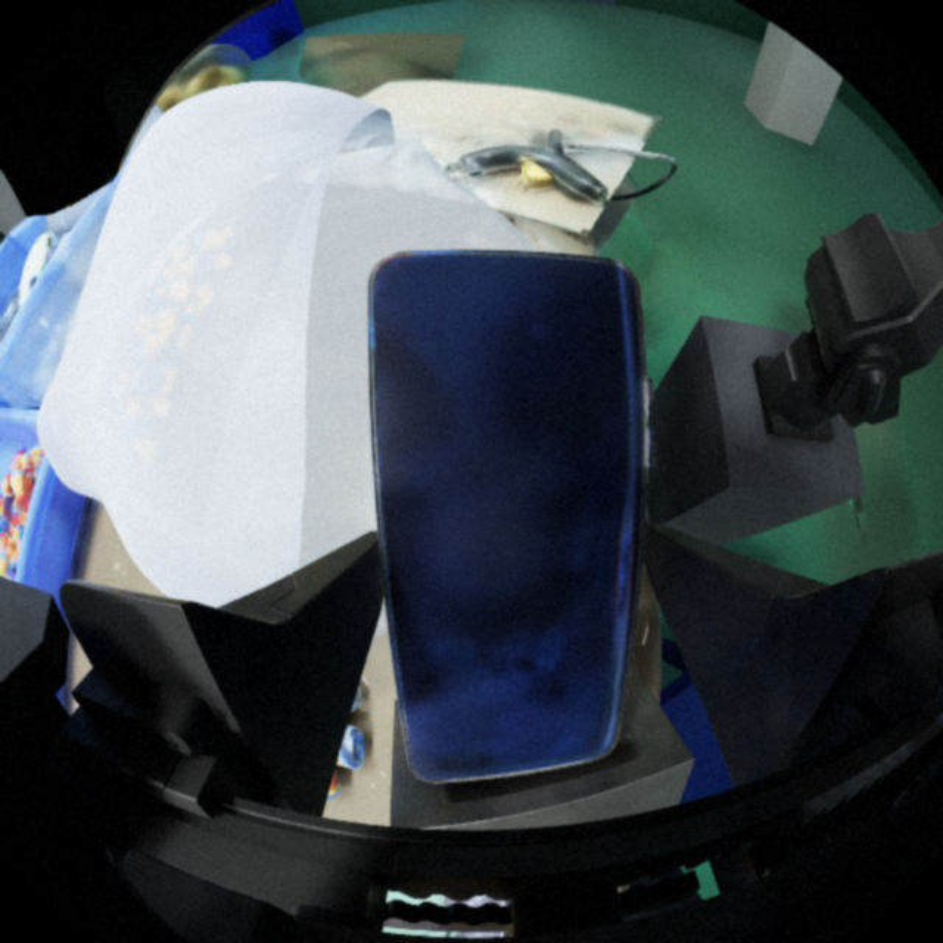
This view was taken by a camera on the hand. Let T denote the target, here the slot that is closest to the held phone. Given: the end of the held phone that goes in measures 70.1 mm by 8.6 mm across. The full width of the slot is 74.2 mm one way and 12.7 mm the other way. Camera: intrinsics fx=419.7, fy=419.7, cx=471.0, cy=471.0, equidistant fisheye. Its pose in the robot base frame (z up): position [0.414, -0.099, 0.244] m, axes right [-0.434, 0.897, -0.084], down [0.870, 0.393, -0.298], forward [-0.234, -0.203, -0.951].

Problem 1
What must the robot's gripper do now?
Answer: Tilt the held phone's rear end 7 deg left and 8 deg toward the camera, pivoting on its leading end. Move the held phone 9 mm right and 2 mm away from the camera. Then guide it straight in.
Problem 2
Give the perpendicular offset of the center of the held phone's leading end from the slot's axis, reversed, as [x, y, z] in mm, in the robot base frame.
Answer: [-6.2, 7.3, -1.8]
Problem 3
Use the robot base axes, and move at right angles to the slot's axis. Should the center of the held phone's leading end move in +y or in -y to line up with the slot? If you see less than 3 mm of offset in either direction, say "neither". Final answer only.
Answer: +y
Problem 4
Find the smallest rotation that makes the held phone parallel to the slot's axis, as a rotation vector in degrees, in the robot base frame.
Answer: [-1, 9, 6]
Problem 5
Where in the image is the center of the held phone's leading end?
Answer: (515, 769)
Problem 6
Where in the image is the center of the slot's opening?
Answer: (543, 771)
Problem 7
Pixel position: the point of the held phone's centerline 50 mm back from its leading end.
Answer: (518, 652)
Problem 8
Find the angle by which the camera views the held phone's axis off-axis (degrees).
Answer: 42 deg
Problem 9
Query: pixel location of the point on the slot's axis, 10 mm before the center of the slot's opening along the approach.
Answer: (542, 757)
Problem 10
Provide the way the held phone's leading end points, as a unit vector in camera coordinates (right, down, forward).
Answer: [0.04, 0.99, 0.13]
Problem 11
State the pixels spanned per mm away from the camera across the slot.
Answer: 2.2
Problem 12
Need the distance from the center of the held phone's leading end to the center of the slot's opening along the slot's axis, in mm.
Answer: 8 mm
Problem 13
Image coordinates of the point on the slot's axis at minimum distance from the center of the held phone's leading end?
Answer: (542, 760)
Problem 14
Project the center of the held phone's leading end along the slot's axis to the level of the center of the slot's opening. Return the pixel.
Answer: (517, 780)
